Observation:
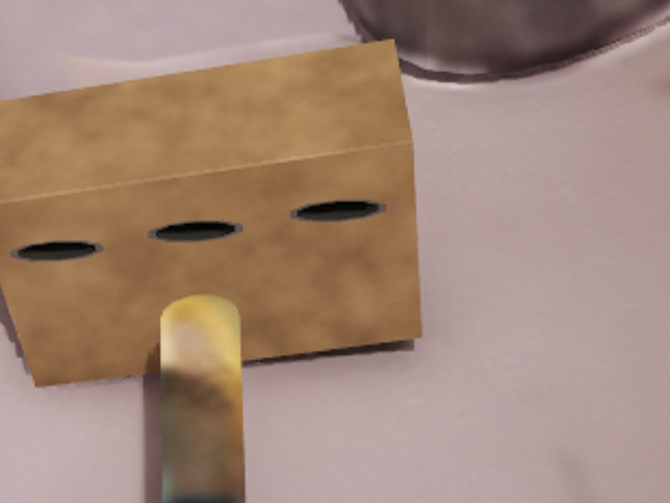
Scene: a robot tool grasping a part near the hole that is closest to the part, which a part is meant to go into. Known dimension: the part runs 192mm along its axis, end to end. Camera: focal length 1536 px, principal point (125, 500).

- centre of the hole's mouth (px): (195, 231)
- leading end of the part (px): (199, 295)
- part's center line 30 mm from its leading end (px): (203, 435)
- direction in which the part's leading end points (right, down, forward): [0.01, -0.80, 0.60]
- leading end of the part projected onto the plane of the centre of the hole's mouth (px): (196, 235)

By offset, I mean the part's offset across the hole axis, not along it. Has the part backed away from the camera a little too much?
Yes

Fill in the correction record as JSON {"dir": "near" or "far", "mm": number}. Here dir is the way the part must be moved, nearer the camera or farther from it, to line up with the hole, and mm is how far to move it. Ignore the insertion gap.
{"dir": "near", "mm": 0.9}

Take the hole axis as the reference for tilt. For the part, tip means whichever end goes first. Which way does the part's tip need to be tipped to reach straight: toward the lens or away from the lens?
Away from the lens, by 2°.

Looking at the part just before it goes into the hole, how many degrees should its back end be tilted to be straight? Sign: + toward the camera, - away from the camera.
+2°

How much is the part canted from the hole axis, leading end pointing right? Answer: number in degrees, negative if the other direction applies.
1
